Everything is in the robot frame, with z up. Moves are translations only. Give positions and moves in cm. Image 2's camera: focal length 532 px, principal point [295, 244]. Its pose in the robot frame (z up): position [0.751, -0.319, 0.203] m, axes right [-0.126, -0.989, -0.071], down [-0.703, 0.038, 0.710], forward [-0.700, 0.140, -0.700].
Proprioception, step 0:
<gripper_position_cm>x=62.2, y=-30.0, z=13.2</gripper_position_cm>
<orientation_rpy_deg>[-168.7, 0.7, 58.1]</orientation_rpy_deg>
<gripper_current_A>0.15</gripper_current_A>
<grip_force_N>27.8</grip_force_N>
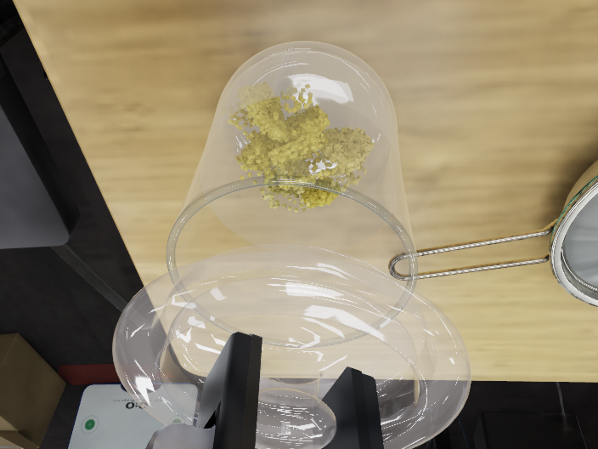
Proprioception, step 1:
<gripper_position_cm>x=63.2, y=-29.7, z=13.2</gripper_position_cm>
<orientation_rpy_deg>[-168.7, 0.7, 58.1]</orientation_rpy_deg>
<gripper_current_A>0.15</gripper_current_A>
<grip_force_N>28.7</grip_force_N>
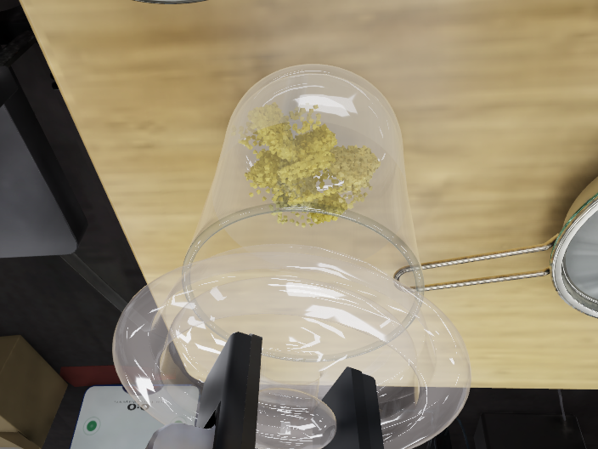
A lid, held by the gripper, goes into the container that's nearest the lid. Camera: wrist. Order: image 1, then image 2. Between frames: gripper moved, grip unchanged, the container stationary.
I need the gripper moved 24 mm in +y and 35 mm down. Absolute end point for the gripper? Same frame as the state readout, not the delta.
x=63.2, y=-27.3, z=9.7
